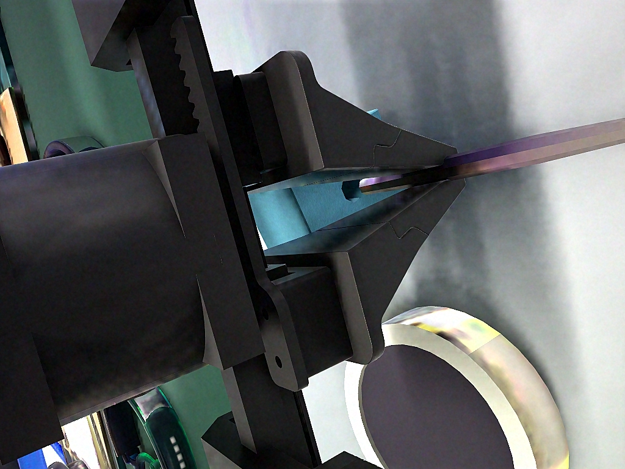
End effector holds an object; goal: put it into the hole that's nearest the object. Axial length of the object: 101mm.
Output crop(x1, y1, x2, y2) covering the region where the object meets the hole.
crop(320, 140, 440, 260)
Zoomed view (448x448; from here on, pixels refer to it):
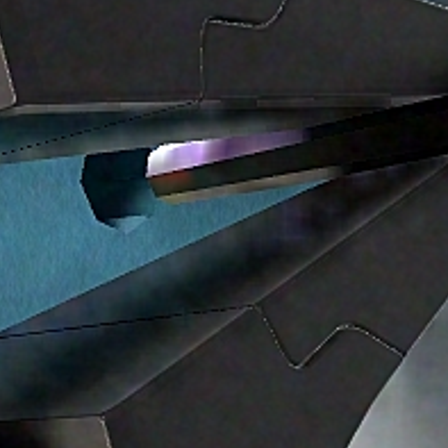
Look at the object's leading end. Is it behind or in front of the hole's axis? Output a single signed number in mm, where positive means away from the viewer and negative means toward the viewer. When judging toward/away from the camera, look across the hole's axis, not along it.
-0.2
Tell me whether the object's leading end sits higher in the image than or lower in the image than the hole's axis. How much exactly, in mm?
0.2 mm lower
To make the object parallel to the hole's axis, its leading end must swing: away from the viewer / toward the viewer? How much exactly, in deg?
1.1° away
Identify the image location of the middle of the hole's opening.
(121, 178)
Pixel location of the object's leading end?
(167, 174)
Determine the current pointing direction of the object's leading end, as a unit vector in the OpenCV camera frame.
[-0.63, 0.09, 0.77]
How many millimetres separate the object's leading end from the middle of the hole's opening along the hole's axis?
6.8 mm
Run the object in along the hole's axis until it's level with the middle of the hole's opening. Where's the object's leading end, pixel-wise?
(120, 180)
